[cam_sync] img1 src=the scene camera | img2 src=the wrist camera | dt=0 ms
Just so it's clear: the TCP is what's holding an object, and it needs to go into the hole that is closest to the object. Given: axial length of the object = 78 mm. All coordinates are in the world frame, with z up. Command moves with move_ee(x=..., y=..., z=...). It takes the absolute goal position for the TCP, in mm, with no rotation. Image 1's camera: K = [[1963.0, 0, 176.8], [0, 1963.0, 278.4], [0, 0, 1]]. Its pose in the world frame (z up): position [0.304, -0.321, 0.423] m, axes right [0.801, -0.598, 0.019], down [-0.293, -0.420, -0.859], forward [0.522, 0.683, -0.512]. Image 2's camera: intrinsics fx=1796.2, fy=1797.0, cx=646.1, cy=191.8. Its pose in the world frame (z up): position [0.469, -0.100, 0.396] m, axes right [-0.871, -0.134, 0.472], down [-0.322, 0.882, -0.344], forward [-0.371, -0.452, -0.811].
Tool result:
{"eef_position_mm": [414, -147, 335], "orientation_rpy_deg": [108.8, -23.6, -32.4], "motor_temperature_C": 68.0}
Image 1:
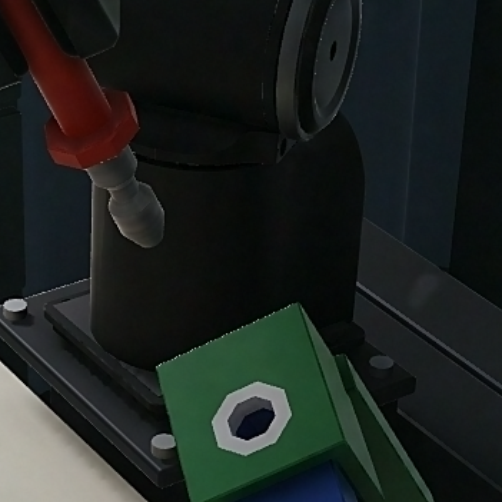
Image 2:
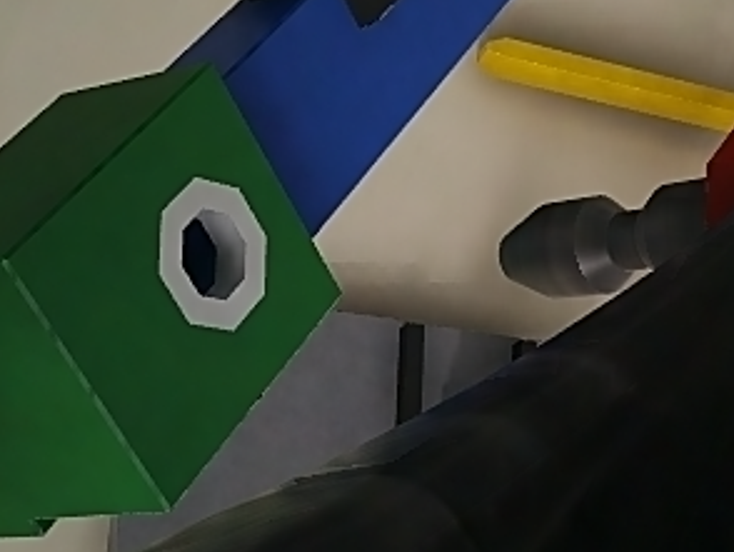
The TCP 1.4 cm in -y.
move_ee(x=414, y=-161, z=335)

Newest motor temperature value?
68.0 C
